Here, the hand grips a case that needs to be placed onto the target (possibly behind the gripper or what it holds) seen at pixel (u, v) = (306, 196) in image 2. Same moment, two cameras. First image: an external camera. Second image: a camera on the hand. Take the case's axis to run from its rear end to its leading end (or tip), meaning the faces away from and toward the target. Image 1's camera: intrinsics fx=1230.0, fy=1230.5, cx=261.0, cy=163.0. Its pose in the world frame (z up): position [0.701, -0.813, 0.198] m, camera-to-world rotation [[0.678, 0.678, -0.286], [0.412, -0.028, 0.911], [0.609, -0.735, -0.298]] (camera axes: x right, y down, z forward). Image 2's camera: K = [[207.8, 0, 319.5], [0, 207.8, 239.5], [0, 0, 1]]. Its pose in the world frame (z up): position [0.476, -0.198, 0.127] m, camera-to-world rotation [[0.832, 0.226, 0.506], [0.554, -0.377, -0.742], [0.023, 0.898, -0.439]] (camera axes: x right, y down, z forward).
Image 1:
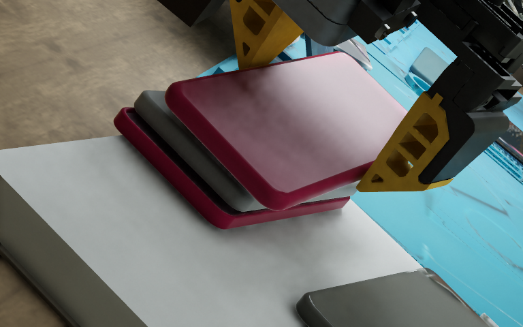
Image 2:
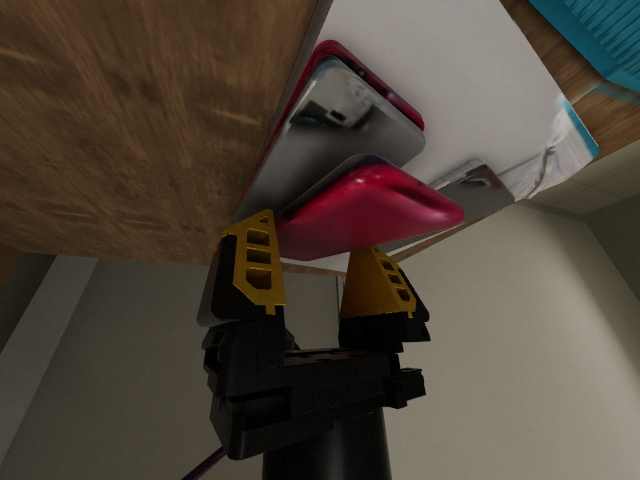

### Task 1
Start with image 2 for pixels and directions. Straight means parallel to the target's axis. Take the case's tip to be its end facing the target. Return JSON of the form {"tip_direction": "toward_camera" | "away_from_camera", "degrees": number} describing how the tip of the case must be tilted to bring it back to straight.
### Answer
{"tip_direction": "away_from_camera", "degrees": 10}
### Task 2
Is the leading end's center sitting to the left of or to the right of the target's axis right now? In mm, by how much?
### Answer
Right, 8.6 mm
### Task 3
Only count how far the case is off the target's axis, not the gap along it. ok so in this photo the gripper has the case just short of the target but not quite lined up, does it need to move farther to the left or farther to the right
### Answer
farther to the left
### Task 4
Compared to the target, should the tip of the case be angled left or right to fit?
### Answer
Left.
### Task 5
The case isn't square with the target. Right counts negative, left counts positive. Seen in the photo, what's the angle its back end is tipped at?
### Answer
5°
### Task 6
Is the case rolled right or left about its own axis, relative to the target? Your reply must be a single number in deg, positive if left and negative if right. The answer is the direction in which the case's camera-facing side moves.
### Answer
0
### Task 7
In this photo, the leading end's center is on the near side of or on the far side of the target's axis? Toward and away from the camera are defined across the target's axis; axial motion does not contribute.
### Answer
Far side
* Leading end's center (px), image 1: [306, 128]
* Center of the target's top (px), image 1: [264, 140]
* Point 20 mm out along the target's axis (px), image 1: [291, 107]
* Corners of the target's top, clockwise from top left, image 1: [140, 87], [275, 95], [366, 183], [250, 198]
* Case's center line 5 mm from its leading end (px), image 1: [312, 120]
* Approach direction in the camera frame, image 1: [-0.61, 0.73, 0.30]
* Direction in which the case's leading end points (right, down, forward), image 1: [-0.53, 0.70, 0.47]
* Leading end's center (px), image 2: [319, 229]
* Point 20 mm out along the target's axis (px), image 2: [306, 221]
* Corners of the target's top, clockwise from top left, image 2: [324, 57], [432, 145], [300, 244], [230, 227]
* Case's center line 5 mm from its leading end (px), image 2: [319, 236]
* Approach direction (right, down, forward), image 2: [-0.02, -0.90, 0.44]
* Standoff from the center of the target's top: 19.2 mm
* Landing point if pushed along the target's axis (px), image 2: [319, 206]
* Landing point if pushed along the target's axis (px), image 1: [279, 160]
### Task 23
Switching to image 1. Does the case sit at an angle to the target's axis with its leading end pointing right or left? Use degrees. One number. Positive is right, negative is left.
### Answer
2
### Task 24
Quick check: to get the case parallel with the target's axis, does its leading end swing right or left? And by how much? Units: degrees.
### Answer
Left, 2 deg
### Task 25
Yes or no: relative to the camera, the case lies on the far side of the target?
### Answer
No
